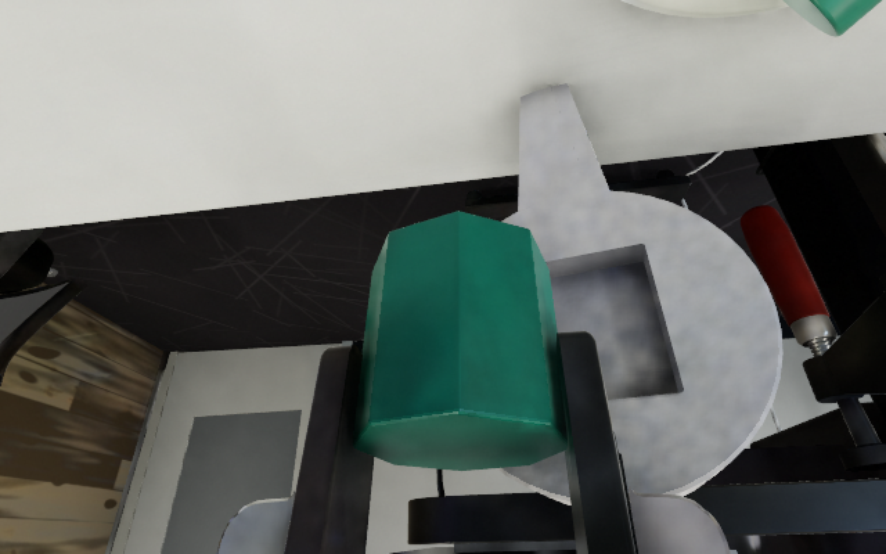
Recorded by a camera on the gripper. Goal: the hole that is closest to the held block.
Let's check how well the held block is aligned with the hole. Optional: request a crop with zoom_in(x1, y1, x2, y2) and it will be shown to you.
zoom_in(260, 14, 800, 554)
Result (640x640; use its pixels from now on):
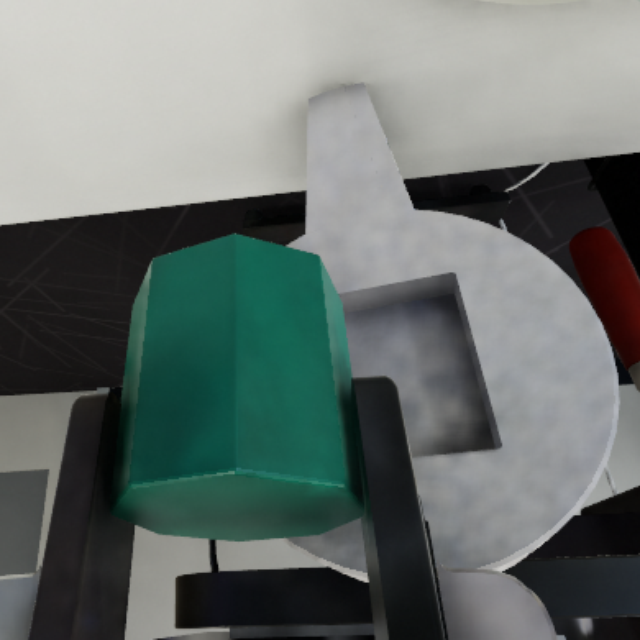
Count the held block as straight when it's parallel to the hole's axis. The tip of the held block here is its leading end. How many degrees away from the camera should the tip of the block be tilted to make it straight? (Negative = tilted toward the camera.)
6°
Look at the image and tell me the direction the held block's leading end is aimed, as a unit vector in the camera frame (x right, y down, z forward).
[0.42, 0.51, 0.75]
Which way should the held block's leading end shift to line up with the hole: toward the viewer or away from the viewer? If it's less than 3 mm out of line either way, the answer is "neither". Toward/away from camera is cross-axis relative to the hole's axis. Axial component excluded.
away
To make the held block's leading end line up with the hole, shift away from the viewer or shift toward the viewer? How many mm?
10 mm away
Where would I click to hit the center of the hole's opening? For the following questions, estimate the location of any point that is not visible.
[384, 366]
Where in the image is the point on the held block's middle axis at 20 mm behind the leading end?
[234, 393]
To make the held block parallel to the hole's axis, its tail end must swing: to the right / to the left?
right
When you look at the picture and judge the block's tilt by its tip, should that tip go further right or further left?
The tip should go further left.
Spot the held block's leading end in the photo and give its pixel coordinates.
[274, 433]
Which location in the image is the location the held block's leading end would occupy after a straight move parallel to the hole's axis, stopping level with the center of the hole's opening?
[294, 455]
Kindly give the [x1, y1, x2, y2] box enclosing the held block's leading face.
[231, 338, 329, 543]
